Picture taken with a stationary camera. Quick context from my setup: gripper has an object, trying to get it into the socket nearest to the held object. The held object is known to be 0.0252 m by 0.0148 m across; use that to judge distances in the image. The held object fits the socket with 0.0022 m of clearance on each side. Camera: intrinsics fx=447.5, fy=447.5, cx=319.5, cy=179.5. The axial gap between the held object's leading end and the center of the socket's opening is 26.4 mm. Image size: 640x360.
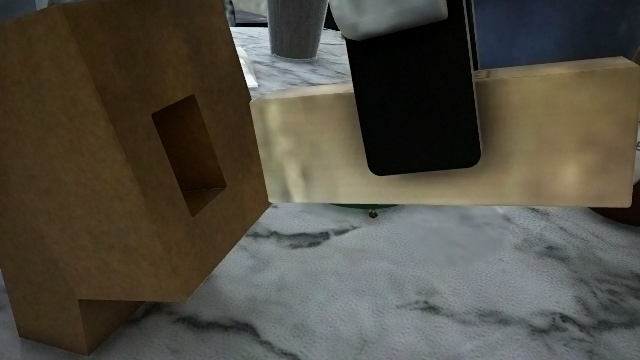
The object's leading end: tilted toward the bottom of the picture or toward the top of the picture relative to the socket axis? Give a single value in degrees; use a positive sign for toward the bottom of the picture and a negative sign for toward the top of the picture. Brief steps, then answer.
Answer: Leading end at (272, 145)
50 mm back along its center line: (486, 136)
If it were straight, that would be at (485, 117)
The difference has a component of 18.9 px toward the bottom of the picture
At about 4.89 px/mm, that's 18.9 / 4.89 = 3.9 mm
Its back end leans asin(3.9 / 50) = 4° that way, so its leading end points toward the top of the picture
Final answer: -4

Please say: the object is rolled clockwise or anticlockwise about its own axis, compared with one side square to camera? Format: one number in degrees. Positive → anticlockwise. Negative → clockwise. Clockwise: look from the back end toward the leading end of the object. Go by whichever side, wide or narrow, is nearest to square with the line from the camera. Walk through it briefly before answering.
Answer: Across its leading end, its midline runs from (263, 94) to (281, 191)
Square to the camera, that would run from (269, 94) to (275, 195)
So it's rolled about 16° anticlockwise
Final answer: 16

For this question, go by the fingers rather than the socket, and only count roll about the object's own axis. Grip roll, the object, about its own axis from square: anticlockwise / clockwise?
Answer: Anticlockwise

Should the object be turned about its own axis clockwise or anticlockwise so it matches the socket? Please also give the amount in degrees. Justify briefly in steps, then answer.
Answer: Across its leading end, its midline runs from (263, 94) to (281, 191)
Matched to the socket, that would run from (261, 95) to (282, 190)
So it's rolled about 4° clockwise
Final answer: 4° anticlockwise

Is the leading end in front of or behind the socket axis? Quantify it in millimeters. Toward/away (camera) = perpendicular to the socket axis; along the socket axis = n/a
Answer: 2.2 mm in front

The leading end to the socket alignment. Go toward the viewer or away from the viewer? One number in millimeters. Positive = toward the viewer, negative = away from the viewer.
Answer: -2.2

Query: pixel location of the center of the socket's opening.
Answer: (193, 154)

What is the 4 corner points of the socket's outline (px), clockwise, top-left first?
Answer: (150, 114), (194, 93), (227, 187), (191, 218)

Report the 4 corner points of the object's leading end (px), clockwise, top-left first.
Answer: (247, 101), (276, 89), (293, 181), (268, 203)

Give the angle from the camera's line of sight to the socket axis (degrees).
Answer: 51

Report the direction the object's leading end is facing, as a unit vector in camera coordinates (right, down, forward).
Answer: [-0.92, 0.01, 0.39]

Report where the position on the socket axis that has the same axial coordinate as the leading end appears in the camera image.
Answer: (276, 143)
